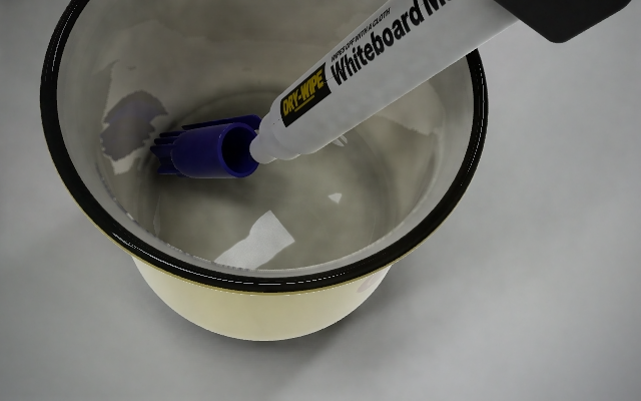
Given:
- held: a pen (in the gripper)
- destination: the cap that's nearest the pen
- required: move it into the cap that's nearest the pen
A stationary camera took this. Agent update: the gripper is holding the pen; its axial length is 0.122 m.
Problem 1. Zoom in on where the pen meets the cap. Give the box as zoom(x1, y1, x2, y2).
zoom(130, 50, 350, 270)
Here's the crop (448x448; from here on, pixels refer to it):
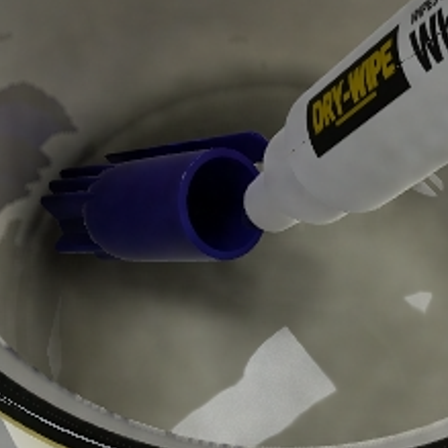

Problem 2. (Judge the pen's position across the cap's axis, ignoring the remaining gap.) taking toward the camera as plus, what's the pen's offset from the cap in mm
+5.5 mm

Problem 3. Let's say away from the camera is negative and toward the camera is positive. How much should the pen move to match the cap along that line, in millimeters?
-5.5 mm

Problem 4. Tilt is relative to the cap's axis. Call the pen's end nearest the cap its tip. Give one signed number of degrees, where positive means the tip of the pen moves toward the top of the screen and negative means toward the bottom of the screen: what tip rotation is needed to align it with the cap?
15.5

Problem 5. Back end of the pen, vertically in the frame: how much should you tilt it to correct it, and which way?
15.5°, down

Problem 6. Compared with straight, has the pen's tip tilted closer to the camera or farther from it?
Farther from the camera.
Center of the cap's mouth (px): [225, 204]
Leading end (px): [247, 222]
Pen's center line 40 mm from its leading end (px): [395, 110]
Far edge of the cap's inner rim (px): [263, 201]
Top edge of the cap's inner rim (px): [221, 156]
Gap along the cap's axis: 11.5 mm
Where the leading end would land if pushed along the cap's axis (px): [195, 225]
